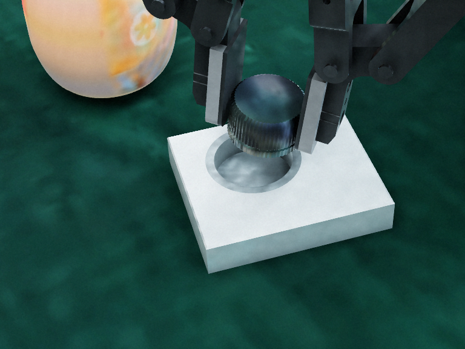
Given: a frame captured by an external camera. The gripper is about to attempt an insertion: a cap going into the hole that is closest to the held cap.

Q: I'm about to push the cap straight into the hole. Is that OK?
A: Not yet. Tilt the cap's back end 6° left and 4° away from the camera, pivoting on its leading end. Move the cap 5.2 mm left and 5.8 mm towards the camera. Then push it straight in.
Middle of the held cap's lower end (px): (265, 129)
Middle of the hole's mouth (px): (253, 158)
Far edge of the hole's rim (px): (252, 132)
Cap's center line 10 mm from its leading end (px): (267, 111)
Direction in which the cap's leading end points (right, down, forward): [-0.06, 0.66, 0.75]
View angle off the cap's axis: 44°
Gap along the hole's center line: 9.8 mm
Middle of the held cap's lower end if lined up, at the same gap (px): (252, 140)
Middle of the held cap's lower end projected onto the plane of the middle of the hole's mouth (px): (266, 148)
